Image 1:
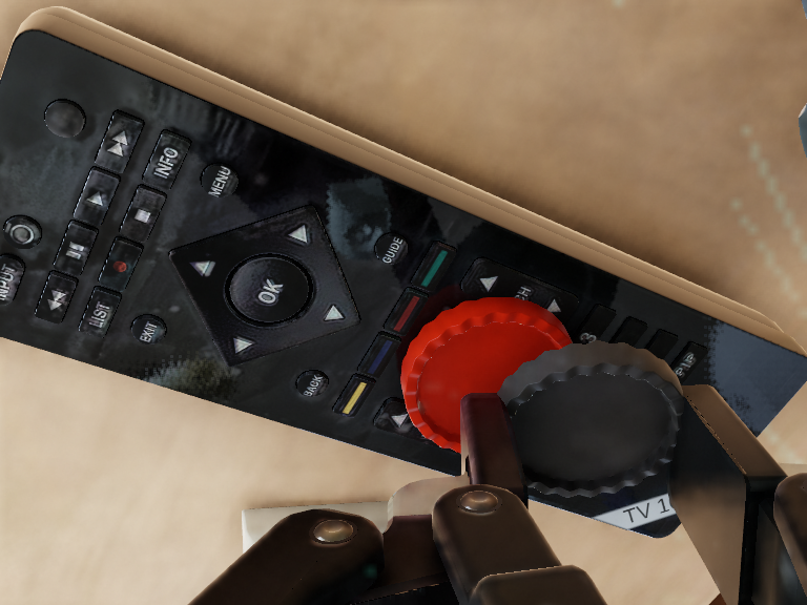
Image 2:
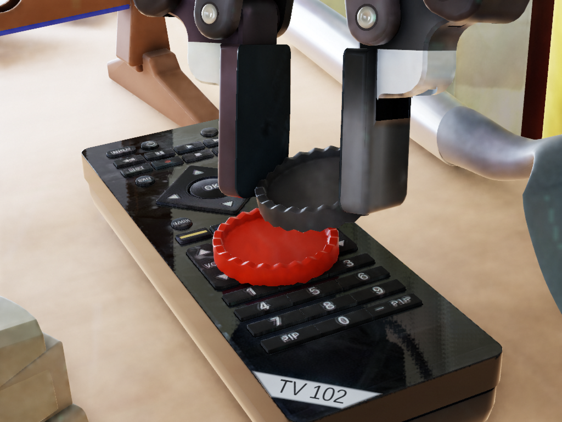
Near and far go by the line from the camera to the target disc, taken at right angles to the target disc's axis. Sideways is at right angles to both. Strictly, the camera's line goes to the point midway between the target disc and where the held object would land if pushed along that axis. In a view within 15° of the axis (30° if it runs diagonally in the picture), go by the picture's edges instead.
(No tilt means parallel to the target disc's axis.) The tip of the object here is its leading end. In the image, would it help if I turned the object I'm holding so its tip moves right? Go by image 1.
No
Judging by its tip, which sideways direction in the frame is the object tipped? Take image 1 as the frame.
Right
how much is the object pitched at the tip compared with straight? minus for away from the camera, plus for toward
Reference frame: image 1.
+4°
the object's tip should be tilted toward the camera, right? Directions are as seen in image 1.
no
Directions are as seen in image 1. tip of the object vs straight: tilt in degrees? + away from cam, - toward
-4°
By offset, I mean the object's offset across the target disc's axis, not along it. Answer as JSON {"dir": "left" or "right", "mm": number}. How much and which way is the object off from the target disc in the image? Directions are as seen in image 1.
{"dir": "right", "mm": 13.5}
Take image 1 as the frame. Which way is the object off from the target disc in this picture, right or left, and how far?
Right, 13.5 mm
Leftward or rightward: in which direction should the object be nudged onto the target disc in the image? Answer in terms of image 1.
Leftward
